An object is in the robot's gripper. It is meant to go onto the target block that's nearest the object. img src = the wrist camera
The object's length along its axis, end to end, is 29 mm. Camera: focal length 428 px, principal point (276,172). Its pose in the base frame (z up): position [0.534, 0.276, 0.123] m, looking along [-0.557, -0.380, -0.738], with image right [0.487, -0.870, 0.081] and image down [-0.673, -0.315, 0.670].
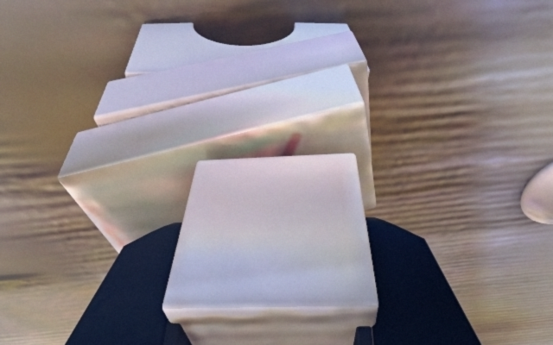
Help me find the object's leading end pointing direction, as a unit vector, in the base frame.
[0.09, -0.08, -0.99]
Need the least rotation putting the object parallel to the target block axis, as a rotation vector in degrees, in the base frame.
[4, 5, 0]
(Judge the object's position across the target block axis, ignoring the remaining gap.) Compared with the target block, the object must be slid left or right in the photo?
Left
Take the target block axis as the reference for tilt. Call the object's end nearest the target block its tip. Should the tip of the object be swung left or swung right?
It should be swung left.
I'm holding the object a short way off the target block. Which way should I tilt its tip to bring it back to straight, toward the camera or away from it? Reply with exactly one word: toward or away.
away
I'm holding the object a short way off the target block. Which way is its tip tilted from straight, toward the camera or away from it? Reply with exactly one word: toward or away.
toward
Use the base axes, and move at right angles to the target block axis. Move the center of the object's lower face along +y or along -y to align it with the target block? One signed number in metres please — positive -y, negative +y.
-0.0091
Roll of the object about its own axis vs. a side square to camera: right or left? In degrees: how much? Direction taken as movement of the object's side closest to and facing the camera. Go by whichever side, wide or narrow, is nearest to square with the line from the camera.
6° left
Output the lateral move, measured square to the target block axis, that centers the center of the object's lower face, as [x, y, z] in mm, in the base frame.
[-5.0, 9.1, 0.0]
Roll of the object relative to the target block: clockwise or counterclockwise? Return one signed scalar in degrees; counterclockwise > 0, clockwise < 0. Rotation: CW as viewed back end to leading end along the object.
-8
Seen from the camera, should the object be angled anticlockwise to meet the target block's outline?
Yes
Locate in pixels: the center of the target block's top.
(228,195)
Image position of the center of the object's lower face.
(280,206)
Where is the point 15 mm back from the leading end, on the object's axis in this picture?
(278,272)
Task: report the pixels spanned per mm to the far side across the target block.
3.5
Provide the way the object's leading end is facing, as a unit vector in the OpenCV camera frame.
[0.03, -0.70, 0.71]
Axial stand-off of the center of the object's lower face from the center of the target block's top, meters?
0.0041 m
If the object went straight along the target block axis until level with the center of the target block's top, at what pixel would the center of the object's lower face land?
(279,192)
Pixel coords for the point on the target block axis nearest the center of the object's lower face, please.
(228,209)
